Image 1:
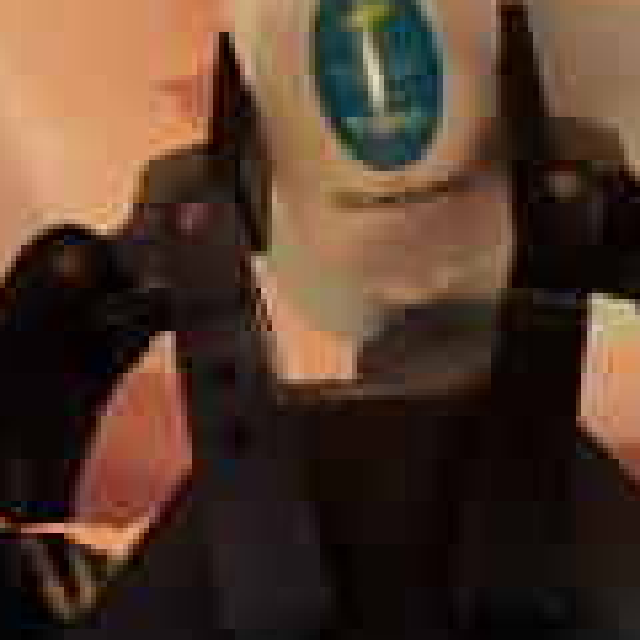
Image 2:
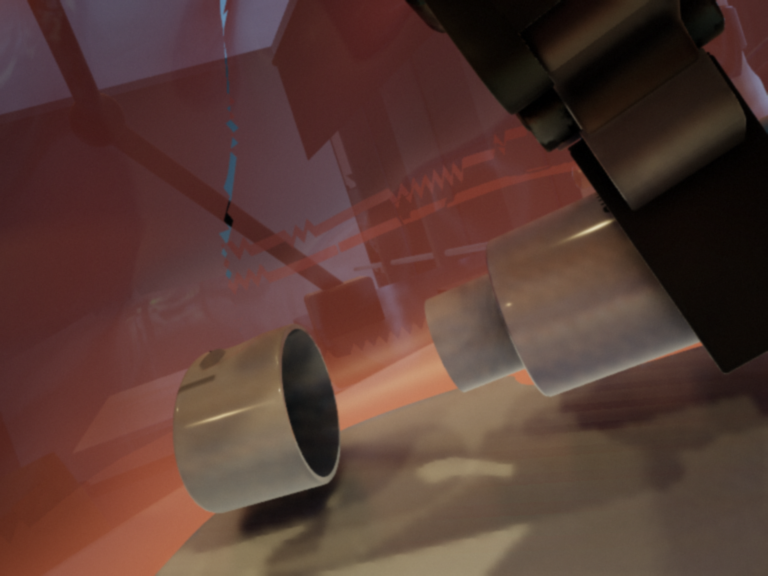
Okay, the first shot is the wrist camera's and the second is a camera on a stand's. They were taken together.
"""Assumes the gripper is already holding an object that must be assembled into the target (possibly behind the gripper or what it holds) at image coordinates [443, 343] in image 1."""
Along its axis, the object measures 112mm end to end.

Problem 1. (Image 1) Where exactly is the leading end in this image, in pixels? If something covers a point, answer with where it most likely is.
(411, 270)
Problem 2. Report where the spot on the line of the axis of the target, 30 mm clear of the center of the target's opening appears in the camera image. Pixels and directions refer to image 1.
(407, 251)
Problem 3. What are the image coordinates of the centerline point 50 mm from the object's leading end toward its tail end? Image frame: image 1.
(378, 92)
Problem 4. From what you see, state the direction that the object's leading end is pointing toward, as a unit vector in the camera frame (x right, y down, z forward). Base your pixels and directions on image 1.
[0.13, 0.77, 0.63]
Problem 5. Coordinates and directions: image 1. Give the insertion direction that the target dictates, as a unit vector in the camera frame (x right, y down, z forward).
[0.29, 0.80, 0.52]
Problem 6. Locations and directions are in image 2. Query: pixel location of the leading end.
(446, 345)
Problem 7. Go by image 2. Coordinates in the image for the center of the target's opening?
(313, 398)
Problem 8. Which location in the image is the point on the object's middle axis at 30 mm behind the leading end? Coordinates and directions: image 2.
(605, 279)
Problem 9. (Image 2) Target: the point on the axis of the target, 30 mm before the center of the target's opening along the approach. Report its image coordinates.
(469, 349)
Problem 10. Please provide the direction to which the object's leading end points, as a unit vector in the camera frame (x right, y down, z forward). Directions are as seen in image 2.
[-0.89, 0.39, 0.25]
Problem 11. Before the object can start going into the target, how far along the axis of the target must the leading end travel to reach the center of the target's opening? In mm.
26 mm
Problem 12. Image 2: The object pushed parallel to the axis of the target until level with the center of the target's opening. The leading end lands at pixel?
(309, 387)
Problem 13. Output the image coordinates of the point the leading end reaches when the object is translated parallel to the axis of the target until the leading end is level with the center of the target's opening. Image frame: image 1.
(443, 349)
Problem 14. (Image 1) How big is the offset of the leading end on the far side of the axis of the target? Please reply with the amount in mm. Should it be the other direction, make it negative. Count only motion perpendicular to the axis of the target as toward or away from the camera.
-2
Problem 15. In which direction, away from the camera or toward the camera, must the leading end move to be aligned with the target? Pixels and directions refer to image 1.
Away
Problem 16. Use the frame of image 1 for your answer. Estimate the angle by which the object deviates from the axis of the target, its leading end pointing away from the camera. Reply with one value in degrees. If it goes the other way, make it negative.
8.6
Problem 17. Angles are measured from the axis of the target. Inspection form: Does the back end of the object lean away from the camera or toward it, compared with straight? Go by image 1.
The back end leans 8.6° toward the camera.
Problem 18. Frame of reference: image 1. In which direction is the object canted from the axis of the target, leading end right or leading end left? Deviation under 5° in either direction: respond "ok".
Left
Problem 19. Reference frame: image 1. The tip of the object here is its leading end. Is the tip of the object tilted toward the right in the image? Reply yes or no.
no
